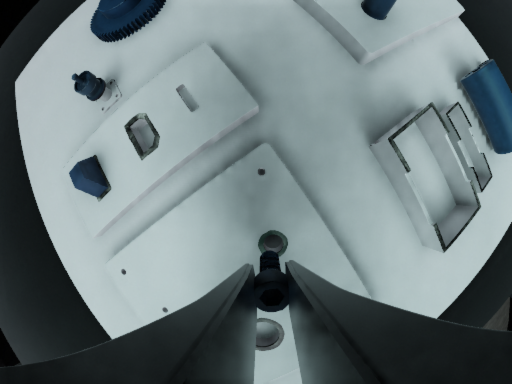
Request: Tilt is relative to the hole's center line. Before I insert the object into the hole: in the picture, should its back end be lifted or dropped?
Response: Lifted
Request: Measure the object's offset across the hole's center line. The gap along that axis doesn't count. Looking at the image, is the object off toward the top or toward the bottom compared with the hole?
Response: It's off toward the bottom of the image.
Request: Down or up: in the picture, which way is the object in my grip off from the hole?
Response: down
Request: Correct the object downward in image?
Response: No
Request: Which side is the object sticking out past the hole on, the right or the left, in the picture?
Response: left
